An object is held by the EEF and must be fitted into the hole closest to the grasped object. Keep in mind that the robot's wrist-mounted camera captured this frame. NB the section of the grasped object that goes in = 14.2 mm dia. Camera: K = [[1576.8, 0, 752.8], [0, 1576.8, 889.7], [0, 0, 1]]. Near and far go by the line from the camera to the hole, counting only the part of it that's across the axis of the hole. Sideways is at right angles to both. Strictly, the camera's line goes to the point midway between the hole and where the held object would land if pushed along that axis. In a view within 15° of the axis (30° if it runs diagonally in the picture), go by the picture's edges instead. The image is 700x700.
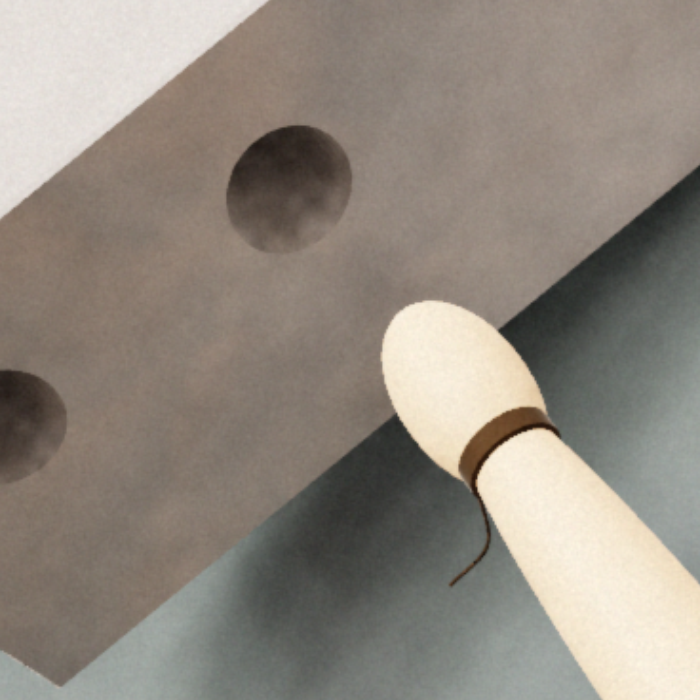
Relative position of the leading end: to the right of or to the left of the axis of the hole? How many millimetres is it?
right, 0.4 mm
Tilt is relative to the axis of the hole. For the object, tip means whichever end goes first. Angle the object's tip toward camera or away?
away
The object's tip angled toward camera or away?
toward
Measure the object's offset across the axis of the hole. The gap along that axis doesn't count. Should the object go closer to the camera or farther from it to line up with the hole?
Closer
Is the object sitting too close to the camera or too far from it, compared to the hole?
Too far
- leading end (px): [406, 318]
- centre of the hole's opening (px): [290, 191]
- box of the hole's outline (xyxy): [226, 125, 351, 254]
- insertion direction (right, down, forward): [-0.59, -0.71, 0.38]
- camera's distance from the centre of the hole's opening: 20.1 cm
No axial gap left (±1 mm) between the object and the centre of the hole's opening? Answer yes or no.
no
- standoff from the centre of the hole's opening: 23.2 mm
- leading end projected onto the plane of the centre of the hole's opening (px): [302, 200]
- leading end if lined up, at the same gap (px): [394, 310]
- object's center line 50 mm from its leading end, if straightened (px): [670, 617]
